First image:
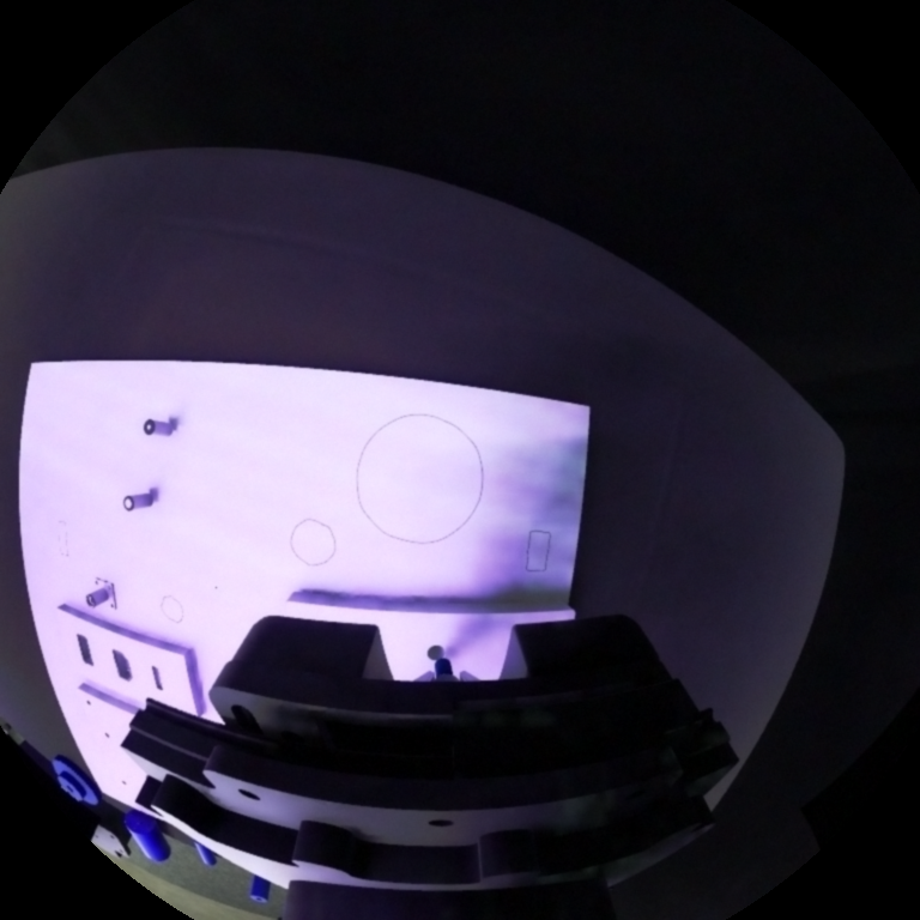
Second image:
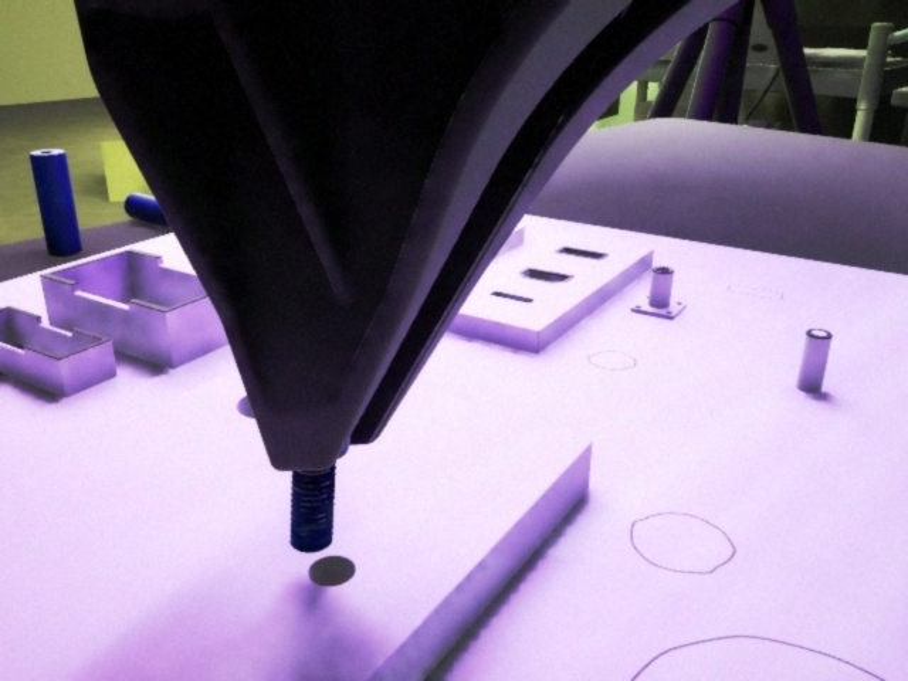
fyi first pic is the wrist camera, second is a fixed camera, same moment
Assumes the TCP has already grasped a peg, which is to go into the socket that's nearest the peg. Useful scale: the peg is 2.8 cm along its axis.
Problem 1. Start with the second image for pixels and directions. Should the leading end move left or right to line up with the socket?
right
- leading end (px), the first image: [442, 664]
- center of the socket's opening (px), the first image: [436, 653]
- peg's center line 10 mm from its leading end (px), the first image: [444, 674]
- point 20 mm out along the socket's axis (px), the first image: [442, 673]
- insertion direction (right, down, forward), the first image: [-0.20, 0.00, 0.98]
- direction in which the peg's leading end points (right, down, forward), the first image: [-0.12, 0.05, 0.99]
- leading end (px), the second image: [311, 541]
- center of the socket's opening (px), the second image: [331, 570]
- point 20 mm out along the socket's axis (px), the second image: [326, 481]
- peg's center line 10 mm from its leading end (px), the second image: [312, 495]
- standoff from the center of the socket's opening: 7.0 mm
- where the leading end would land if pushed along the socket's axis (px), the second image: [313, 572]
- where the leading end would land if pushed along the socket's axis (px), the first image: [440, 657]
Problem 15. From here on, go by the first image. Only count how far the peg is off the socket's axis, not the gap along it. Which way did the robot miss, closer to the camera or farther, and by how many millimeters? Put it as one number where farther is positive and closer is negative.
+3.3 mm
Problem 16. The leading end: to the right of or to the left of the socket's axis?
right
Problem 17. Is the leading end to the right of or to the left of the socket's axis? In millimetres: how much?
1.3 mm right
